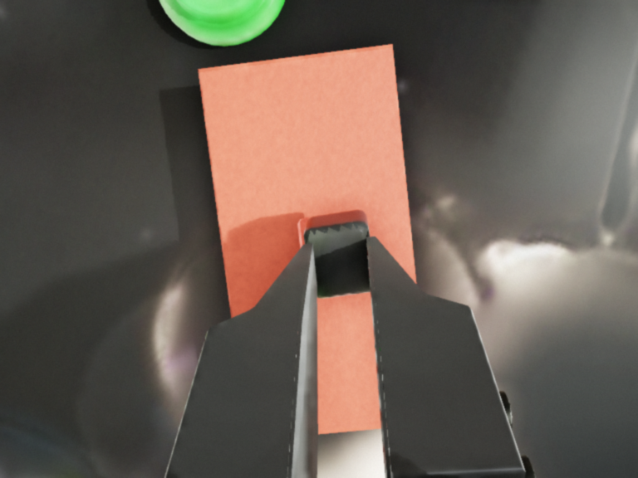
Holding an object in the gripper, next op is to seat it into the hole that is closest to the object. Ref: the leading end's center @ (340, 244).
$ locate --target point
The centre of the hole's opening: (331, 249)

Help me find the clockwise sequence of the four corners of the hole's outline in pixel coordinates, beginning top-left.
(296, 218), (358, 211), (365, 281), (305, 287)
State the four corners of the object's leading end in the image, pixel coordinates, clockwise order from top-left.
(305, 215), (365, 206), (375, 271), (317, 280)
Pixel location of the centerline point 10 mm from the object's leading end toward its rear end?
(340, 261)
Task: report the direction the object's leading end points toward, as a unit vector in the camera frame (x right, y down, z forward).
[0.04, -0.31, 0.95]
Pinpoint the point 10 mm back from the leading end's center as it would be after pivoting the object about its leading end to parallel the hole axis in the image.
(340, 250)
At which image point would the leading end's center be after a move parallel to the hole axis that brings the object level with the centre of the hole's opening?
(341, 235)
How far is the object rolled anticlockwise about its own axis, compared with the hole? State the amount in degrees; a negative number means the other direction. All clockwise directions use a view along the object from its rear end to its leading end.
3
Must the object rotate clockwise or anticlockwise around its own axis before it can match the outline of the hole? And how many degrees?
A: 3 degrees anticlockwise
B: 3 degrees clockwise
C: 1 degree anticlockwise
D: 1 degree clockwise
B
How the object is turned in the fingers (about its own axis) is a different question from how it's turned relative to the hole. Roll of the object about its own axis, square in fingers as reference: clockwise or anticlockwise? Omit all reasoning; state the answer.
Anticlockwise
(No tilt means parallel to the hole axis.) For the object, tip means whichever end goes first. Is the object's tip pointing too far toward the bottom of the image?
No
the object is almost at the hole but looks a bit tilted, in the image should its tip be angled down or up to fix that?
its tip should be angled down.
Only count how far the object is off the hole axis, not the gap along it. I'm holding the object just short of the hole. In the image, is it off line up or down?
up
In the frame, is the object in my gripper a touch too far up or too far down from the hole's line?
up
